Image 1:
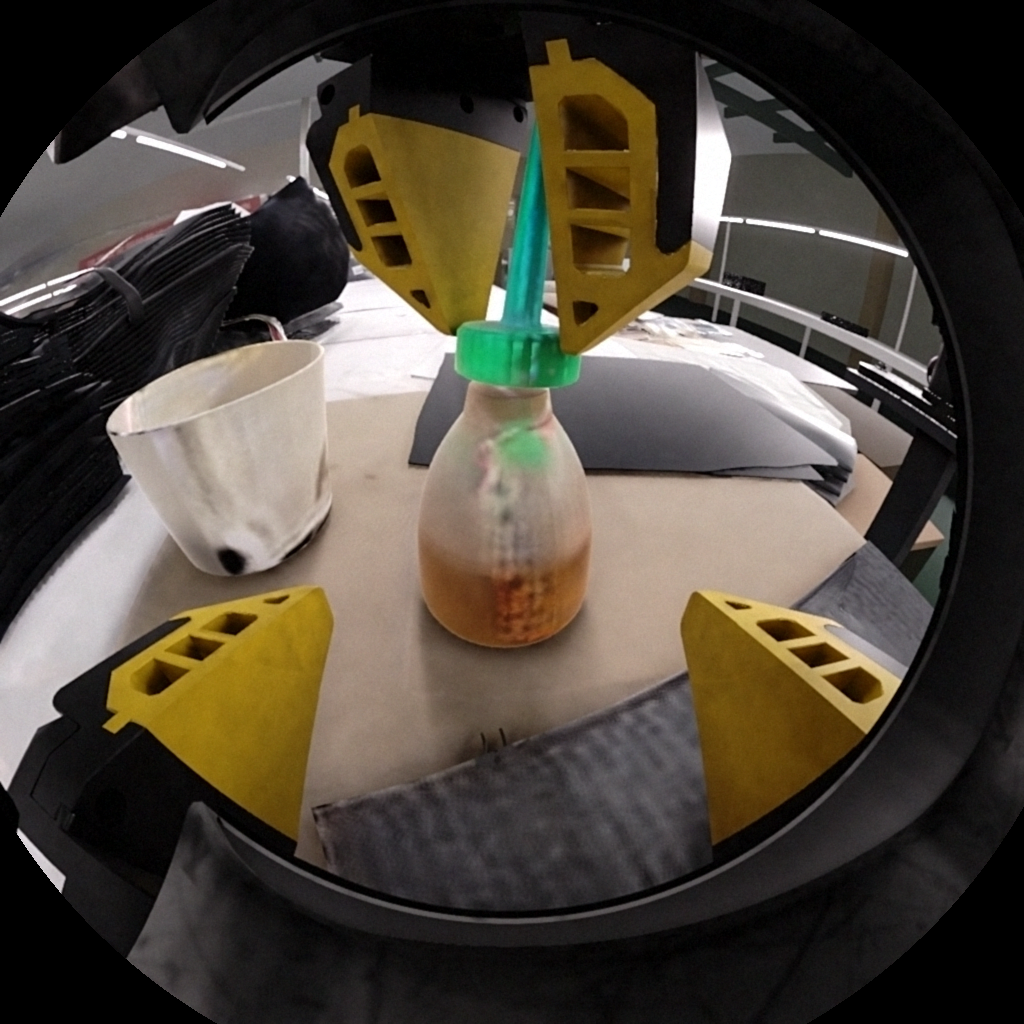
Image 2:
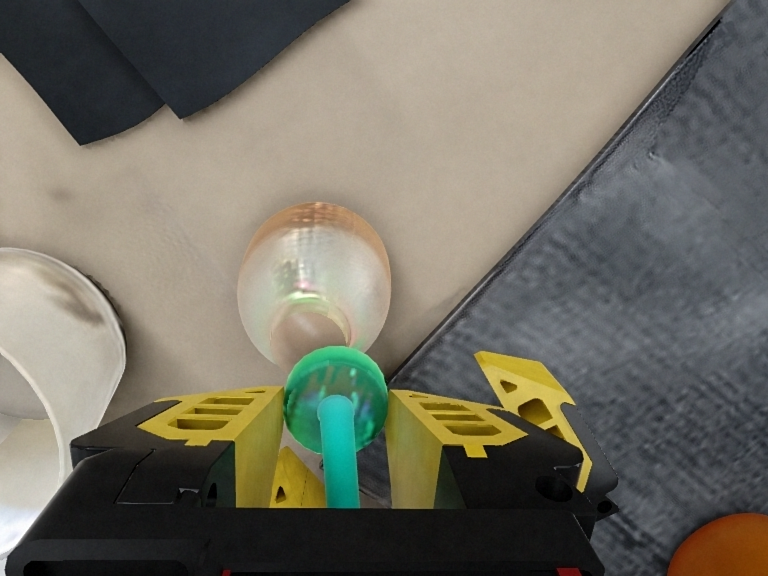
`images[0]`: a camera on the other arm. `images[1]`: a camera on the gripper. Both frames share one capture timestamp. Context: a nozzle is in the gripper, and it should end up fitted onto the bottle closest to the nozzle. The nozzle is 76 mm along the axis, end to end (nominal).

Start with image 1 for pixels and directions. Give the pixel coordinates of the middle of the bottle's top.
[508, 385]

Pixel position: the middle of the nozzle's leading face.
[516, 373]

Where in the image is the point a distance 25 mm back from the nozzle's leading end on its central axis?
[524, 277]

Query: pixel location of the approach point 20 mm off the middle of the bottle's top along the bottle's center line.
[511, 320]

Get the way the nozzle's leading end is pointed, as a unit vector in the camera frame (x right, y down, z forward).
[-0.07, 0.84, 0.53]

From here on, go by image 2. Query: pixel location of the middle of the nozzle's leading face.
[336, 392]

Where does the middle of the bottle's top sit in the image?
[308, 346]

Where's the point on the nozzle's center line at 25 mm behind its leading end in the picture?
[335, 433]

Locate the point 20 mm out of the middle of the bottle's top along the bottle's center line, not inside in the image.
[305, 377]

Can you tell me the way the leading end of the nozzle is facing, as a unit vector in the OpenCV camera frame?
[-0.09, -0.23, 0.97]

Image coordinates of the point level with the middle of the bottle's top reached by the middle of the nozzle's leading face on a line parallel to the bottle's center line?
[335, 379]

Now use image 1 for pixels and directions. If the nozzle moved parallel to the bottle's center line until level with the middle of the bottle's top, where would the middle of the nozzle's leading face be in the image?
[515, 403]

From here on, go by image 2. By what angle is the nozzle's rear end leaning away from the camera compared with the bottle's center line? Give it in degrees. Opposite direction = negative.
-5

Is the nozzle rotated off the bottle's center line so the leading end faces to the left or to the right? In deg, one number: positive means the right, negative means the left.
1

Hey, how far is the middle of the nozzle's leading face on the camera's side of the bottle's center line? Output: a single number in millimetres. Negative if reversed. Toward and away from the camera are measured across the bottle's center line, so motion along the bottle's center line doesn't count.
-12

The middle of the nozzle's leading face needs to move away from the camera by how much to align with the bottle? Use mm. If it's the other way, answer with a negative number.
-12

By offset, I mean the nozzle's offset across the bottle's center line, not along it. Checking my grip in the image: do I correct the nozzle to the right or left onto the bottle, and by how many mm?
Left, 9 mm

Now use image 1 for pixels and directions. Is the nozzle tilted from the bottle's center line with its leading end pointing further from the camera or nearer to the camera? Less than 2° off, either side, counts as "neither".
nearer

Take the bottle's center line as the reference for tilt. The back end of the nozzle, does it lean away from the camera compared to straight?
Yes
